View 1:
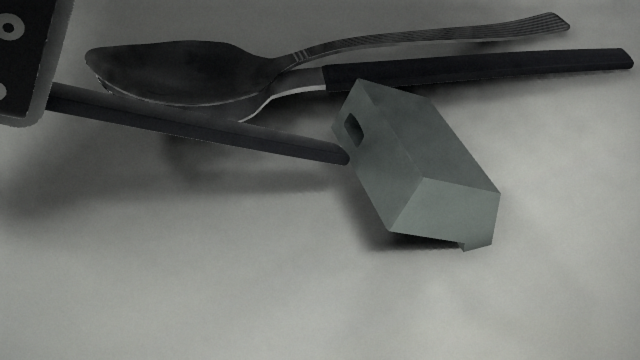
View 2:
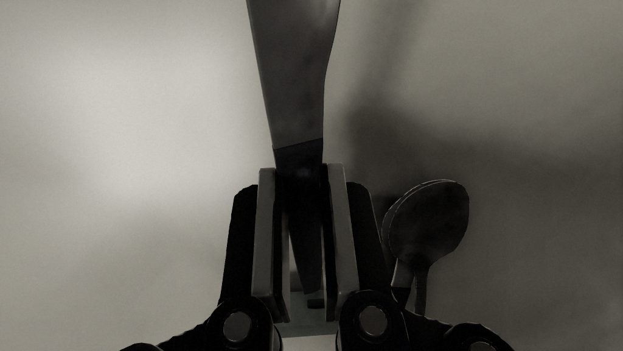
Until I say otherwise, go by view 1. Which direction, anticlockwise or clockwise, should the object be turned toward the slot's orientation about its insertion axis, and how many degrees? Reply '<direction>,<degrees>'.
clockwise,14
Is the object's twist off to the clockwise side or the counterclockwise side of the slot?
counterclockwise
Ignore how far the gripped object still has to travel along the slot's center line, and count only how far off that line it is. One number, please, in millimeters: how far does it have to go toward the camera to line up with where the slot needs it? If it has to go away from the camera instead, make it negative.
+0.8 mm
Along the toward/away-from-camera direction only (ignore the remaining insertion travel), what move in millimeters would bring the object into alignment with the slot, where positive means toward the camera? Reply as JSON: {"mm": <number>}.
{"mm": 0.8}
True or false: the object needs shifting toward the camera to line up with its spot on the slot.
True
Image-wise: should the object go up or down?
Up
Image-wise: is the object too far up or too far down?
Too far down
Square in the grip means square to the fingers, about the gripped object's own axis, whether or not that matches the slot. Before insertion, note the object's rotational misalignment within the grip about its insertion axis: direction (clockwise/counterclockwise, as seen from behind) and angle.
Counterclockwise, 15°
